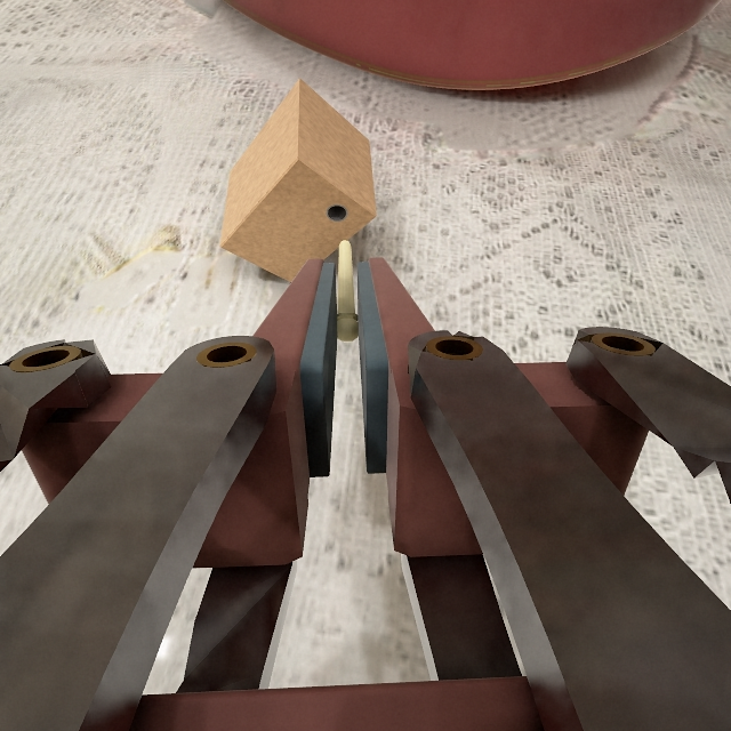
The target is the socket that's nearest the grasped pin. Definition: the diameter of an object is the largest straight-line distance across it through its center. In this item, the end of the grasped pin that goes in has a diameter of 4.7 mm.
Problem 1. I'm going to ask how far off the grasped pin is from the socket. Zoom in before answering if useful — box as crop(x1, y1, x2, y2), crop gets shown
crop(230, 150, 450, 370)
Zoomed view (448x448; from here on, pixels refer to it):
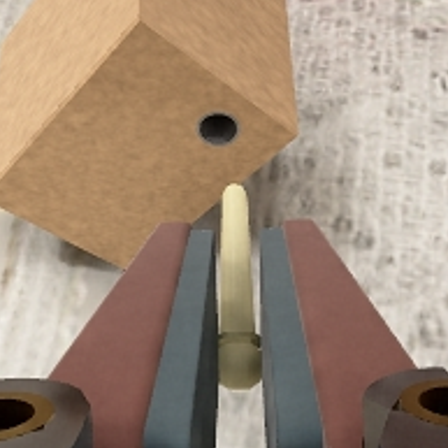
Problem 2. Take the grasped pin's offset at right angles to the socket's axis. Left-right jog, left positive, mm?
2.0 mm
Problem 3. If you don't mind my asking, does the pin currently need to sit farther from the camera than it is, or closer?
farther
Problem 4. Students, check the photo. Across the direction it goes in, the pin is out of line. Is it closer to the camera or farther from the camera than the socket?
Closer
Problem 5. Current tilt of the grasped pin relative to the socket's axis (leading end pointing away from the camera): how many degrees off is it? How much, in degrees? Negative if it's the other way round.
-13.3
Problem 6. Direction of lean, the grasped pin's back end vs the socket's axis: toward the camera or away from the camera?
Away
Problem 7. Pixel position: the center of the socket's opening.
[218, 129]
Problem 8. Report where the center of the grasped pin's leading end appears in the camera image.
[234, 188]
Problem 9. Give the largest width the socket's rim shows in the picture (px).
37
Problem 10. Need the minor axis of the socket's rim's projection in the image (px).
29
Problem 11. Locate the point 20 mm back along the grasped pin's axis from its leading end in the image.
[237, 319]
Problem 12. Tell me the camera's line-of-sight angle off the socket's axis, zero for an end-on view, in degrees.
42.4
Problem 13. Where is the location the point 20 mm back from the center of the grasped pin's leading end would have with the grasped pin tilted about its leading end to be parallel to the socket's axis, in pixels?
[239, 302]
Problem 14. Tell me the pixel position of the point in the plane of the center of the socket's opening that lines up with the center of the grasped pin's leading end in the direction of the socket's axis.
[230, 111]
